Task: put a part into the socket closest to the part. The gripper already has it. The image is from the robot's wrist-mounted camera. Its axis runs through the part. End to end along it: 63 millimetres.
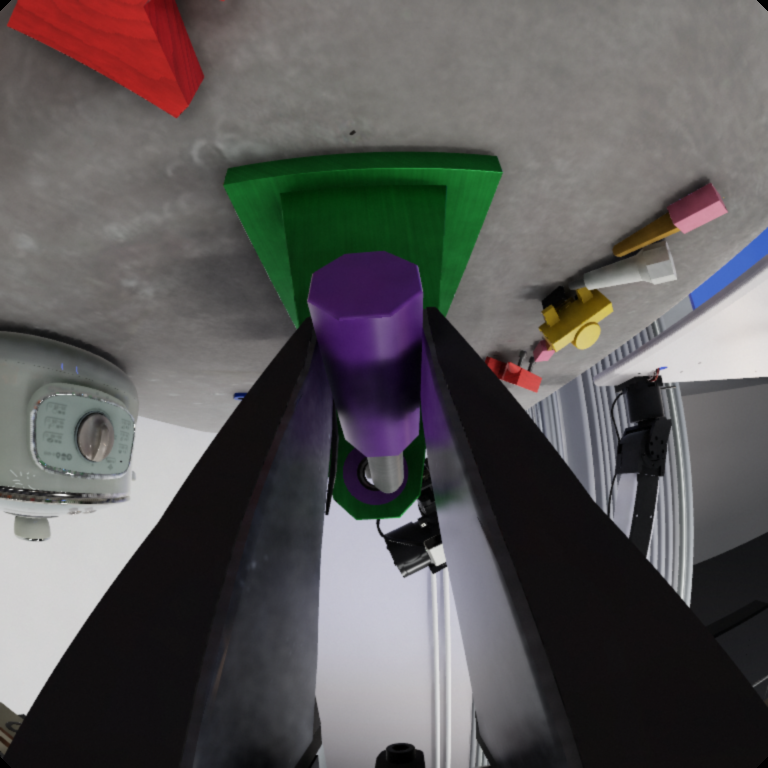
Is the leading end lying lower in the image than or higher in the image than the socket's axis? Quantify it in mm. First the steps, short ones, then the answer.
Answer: Leading end at (388, 483), socket at (375, 472)
Gap along the axis ≈ 4.7 mm
Pushed straight in, it lands at (388, 482)
Its miss has a component of 10.3 px down in the image
Scale that way ≈ 3.61 px/mm
Offset = 10.3 / 3.61 = 2.9 mm
Answer: lower, 2.9 mm

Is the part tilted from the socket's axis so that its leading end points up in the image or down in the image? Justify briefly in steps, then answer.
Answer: Leading end at (388, 483)
50 mm back along its center line: (372, 350)
If it were straight, that would be at (392, 488)
The difference has a component of 143.8 px up in the image
At about 7.22 px/mm, that's 143.8 / 7.22 = 19.9 mm
Its tail end leans asin(19.9 / 50) = 23° that way, so its leading end points down in the image
Answer: down

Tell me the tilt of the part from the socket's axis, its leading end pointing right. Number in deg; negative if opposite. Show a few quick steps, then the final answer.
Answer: Leading end at (388, 483)
50 mm back along its center line: (372, 350)
If it were straight, that would be at (392, 488)
The difference has a component of 20.4 px left
At about 7.34 px/mm, that's 20.4 / 7.34 = 2.8 mm
Its tail end leans asin(2.8 / 50) = 3° that way, so its leading end points right
Answer: 3
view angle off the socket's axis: 2 degrees
